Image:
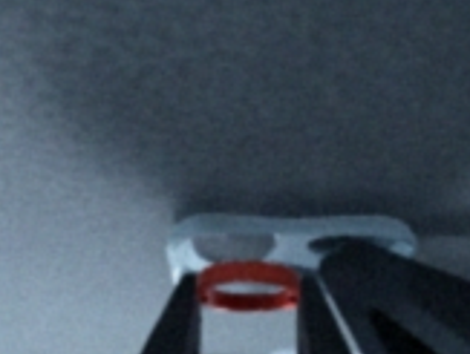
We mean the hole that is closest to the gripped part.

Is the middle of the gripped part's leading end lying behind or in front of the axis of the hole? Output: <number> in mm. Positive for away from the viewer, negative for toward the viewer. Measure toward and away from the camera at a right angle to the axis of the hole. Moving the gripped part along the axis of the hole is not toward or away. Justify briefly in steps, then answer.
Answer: Leading end at (249, 279), hole at (289, 265)
Gap along the axis ≈ 6.6 mm
Pushed straight in, it lands at (249, 250)
Its miss has a component of 15.6 px toward the viewer
Scale that way ≈ 1.74 px/mm
Offset = 15.6 / 1.74 = 9.0 mm
Answer: -9.0
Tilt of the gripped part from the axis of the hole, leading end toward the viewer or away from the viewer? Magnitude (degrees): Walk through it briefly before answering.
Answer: If it were straight, the gripped part would be seen about 69° from end-on
It's seen about 75° from end-on
Its tail end leans 75 - 69 = 6° away from the viewer, so its leading end points toward the viewer
Answer: toward, 6 deg
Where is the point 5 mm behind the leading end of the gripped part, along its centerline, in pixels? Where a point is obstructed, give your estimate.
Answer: (248, 302)
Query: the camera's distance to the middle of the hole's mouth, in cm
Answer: 16.2 cm
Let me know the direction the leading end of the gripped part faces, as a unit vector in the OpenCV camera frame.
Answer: [0.00, -0.96, 0.26]
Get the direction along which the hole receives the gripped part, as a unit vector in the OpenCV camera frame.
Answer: [-0.01, -0.93, 0.36]
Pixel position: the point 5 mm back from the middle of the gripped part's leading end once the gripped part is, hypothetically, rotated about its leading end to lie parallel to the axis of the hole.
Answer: (249, 302)
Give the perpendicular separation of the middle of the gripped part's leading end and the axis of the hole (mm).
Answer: 12.6 mm
